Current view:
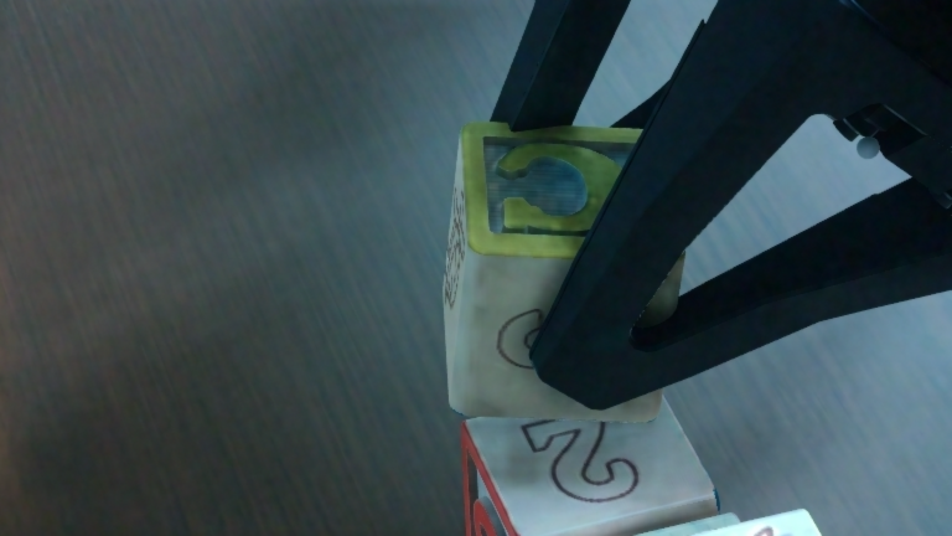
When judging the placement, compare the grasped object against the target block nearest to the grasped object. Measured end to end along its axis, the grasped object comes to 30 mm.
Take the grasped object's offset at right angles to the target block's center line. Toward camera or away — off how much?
6.9 mm away from the camera.
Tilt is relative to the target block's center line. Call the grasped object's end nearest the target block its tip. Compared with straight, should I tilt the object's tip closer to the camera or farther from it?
Closer to the camera.
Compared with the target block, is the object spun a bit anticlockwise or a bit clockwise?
clockwise
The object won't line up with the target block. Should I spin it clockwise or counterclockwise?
Spin it 14° counterclockwise.
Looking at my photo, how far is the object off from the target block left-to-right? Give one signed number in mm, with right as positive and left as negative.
-5.2 mm
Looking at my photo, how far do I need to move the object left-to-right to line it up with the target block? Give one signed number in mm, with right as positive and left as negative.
+5.2 mm
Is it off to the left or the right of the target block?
left
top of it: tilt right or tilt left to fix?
left
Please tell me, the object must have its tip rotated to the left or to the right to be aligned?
To the right.
